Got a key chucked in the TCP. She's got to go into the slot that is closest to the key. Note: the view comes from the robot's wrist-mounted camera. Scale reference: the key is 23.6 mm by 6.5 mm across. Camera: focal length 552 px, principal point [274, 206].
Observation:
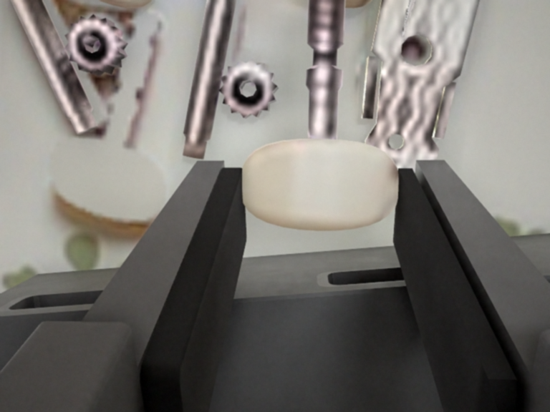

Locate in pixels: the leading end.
[317, 229]
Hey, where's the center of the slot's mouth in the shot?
[408, 273]
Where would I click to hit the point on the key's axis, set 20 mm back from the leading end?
[321, 94]
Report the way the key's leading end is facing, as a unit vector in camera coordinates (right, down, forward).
[-0.02, 0.99, 0.12]
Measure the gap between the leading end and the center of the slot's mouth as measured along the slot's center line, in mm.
8 mm
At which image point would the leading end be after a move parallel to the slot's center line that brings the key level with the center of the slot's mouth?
[322, 282]
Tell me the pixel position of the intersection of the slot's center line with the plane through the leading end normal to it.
[405, 219]
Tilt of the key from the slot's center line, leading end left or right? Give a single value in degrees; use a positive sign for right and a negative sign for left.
-6
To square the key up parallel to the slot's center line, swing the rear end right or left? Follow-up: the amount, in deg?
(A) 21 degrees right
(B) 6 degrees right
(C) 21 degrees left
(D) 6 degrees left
D
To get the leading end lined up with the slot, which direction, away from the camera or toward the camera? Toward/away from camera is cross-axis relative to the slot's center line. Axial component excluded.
Away
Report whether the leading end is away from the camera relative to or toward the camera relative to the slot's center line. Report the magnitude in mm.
Toward, 3 mm
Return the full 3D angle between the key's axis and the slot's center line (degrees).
6 degrees
